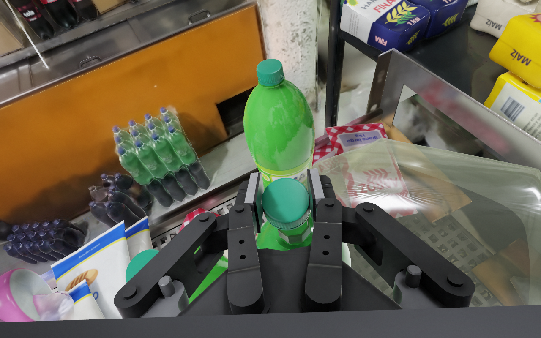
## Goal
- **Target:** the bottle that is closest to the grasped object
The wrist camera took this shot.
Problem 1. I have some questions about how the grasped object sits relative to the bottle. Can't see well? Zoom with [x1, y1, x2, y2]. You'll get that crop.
[240, 170, 340, 270]
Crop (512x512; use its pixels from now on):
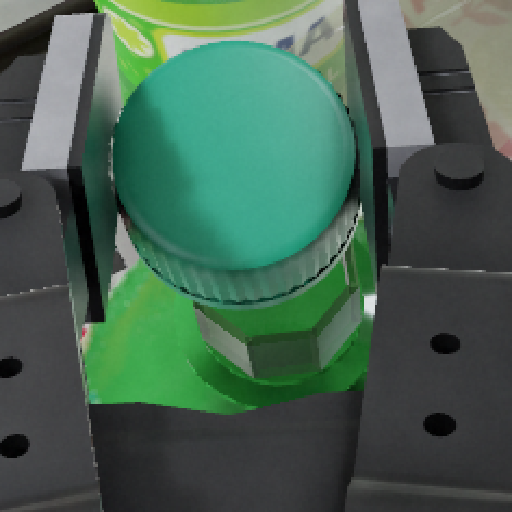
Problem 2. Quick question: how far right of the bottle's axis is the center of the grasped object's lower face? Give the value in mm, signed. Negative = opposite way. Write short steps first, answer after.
Leading end at (240, 191), bottle at (271, 264)
Gap along the axis ≈ 26.6 mm
Pushed straight on, it lands at (257, 278)
Its miss has a component of 16.8 px left
Scale that way ≈ 6.84 px/mm
Offset = 16.8 / 6.84 = 2.5 mm
Answer: -2.5
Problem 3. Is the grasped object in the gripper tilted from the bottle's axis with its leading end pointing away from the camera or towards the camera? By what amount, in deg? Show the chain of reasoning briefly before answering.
Leading end at (240, 191)
10 mm back along its center line: (235, 166)
If it were straight, that would be at (232, 154)
The difference has a component of 11.9 px towards the camera
At about 6.93 px/mm, that's 11.9 / 6.93 = 1.7 mm
Its back end leans asin(1.7 / 10) = 10° that way, so its leading end points away from the camera
Answer: away, 10°
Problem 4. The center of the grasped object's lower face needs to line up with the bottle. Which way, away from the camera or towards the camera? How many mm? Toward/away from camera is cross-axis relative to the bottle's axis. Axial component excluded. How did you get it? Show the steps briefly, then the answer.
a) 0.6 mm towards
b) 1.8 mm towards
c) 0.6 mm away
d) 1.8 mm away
Leading end at (240, 191), bottle at (271, 264)
Gap along the axis ≈ 26.6 mm
Pushed straight on, it lands at (257, 278)
Its miss has a component of 11.2 px towards the camera
Scale that way ≈ 6.27 px/mm
Offset = 11.2 / 6.27 = 1.8 mm
Answer: d
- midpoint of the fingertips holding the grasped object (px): (231, 90)
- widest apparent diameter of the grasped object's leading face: 239 px
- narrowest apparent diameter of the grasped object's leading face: 226 px
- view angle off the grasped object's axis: 19°
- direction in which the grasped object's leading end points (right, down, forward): [0.11, 0.44, 0.89]
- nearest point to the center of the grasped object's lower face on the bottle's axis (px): (256, 176)
